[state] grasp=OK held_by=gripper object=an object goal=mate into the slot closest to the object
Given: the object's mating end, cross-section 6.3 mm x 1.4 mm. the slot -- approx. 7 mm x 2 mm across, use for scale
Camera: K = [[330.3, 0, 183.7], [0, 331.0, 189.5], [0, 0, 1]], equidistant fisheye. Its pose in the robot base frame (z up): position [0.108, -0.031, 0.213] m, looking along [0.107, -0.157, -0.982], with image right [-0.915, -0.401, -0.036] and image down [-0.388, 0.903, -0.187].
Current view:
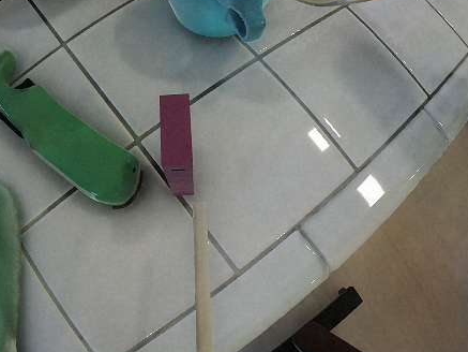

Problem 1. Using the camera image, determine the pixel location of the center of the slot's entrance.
(178, 170)

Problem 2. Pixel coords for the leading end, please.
(199, 202)

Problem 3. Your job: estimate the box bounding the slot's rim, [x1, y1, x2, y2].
[170, 169, 186, 171]

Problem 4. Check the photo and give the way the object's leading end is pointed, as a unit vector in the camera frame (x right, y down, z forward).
[-0.02, -0.90, 0.44]

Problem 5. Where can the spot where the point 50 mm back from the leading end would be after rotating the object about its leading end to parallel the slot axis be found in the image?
(204, 311)

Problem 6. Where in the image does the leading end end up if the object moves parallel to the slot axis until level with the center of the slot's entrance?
(197, 171)

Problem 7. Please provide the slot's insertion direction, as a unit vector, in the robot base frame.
[0.44, -0.90, 0.00]

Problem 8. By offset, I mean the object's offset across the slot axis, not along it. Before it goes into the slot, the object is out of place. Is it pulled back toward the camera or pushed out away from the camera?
Pushed out

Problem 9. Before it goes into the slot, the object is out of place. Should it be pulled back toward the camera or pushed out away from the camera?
Pulled back

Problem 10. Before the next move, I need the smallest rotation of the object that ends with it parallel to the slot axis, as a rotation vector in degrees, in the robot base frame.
[-14, -7, 1]

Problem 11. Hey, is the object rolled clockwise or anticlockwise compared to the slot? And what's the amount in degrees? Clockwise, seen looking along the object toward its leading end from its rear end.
Hard to tell from this view: somewhere between 5.0° clockwise and 32.0° anticlockwise. I'd look again from closer, or from another side.

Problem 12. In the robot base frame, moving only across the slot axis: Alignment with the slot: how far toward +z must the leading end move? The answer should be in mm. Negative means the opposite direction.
+4.6

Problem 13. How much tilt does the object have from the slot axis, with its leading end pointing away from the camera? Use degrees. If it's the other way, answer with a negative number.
+15.6

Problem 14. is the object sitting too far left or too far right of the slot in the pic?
too far right

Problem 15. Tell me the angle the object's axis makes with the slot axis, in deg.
15.6°
